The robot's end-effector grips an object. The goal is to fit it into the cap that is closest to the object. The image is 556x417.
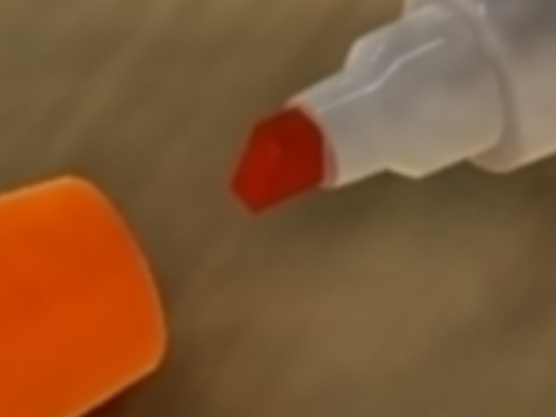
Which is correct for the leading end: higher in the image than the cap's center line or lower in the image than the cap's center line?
Higher

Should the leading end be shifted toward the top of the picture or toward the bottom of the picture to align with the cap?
Down

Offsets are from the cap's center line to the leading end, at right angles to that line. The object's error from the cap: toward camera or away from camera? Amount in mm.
Toward camera, 2.4 mm.

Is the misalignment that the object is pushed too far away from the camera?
No
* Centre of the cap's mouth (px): [112, 272]
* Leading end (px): [240, 185]
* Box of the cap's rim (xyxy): [67, 188, 158, 354]
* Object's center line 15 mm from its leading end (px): [413, 107]
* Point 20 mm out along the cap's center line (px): [348, 165]

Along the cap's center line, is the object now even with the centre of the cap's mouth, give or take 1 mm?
No
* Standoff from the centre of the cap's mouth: 10.6 mm
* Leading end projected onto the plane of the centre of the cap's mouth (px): [111, 243]
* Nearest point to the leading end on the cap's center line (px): [240, 214]
